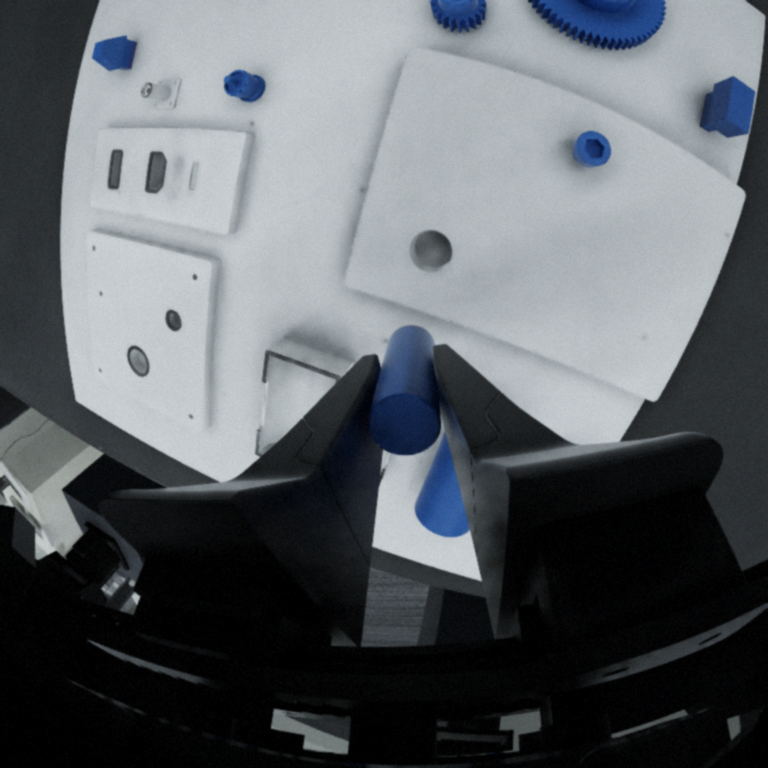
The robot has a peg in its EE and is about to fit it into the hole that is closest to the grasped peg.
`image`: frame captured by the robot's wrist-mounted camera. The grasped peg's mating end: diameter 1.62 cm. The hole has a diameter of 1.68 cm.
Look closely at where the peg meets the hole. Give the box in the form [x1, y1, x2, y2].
[270, 200, 570, 500]
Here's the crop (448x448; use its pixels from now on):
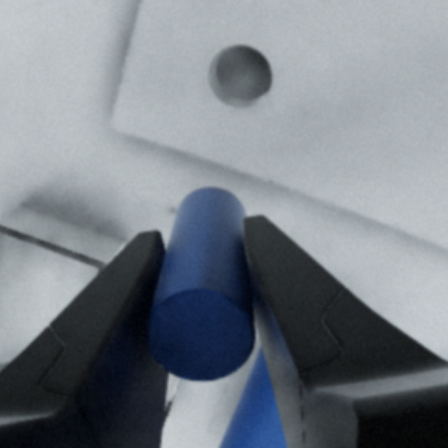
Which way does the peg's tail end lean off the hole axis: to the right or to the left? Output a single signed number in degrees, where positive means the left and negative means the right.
-9
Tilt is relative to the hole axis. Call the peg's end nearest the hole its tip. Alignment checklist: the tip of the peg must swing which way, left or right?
right
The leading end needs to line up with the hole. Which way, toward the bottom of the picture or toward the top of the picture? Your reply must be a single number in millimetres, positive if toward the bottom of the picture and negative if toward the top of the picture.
-28.6
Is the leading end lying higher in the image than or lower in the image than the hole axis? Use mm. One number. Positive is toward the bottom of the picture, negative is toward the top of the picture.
28.6
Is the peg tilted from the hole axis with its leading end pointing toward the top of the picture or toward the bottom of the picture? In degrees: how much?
down, 1°
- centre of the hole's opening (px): (239, 76)
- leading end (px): (211, 220)
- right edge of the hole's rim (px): (272, 78)
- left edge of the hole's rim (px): (208, 75)
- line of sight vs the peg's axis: 20°
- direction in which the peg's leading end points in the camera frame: [0.08, -0.43, 0.90]
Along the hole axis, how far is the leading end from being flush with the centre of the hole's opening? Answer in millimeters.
Hard to tell from nearly end-on: about 25 to 41 mm. A look from the side would help.
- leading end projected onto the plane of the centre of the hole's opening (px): (231, 179)
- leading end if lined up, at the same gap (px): (221, 93)
